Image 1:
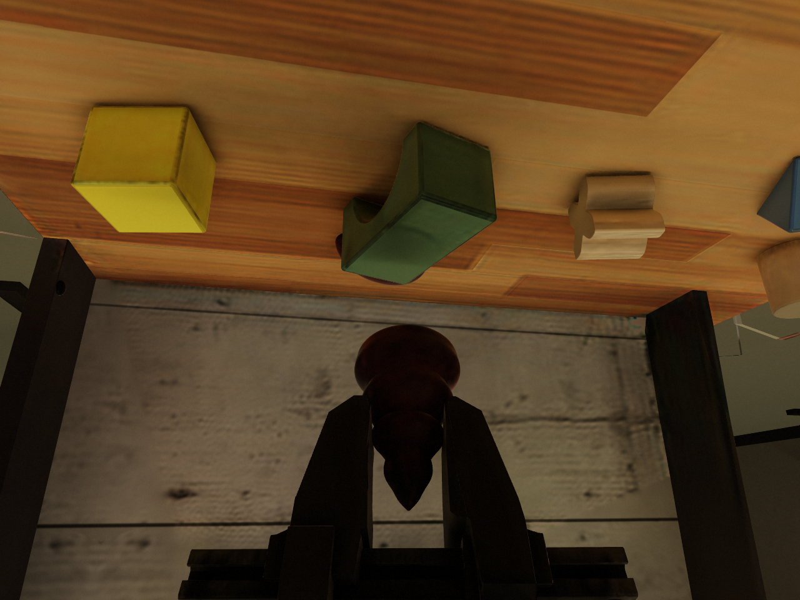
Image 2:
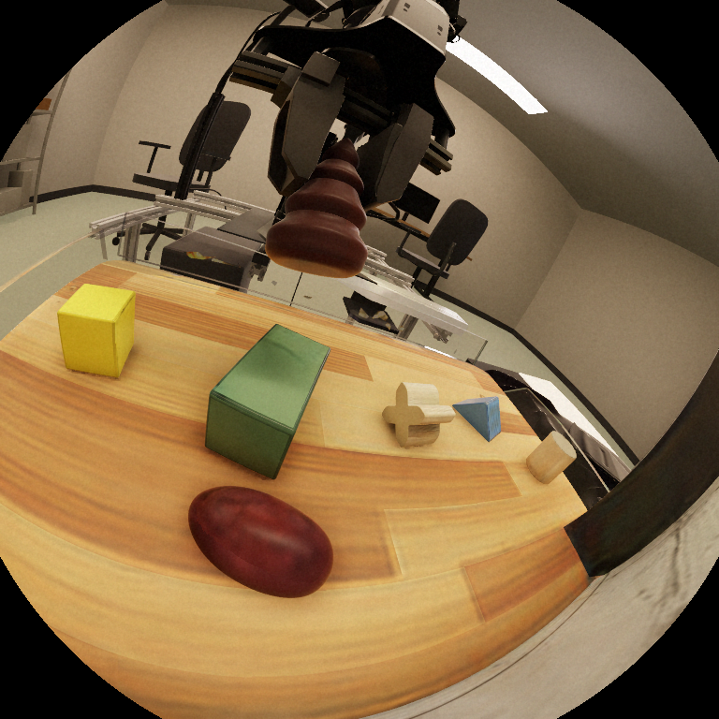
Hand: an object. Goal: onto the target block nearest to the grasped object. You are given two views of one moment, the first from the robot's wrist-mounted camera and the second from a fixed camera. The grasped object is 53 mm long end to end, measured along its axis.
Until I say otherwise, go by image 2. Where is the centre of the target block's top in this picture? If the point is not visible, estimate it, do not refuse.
(282, 364)
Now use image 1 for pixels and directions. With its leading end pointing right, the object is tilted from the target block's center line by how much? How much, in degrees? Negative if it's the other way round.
-0.1
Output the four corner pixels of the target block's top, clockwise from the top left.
(339, 271), (420, 195), (499, 220), (405, 286)
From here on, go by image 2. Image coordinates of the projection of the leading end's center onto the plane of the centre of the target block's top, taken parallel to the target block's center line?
(277, 363)
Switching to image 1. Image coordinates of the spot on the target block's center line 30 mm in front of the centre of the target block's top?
(413, 328)
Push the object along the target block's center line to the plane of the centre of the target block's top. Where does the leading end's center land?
(405, 248)
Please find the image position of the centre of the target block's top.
(412, 248)
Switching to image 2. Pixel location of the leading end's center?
(311, 268)
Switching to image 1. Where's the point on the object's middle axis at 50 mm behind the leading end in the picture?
(408, 500)
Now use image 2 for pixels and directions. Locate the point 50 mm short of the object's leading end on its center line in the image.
(346, 143)
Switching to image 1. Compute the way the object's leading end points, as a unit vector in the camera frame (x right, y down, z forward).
[0.00, -0.68, 0.73]
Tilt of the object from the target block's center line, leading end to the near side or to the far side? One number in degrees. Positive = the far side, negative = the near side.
25.1
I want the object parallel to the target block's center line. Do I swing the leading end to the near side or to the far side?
Near side
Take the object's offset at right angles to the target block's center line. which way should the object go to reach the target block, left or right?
right
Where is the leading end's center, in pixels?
(407, 353)
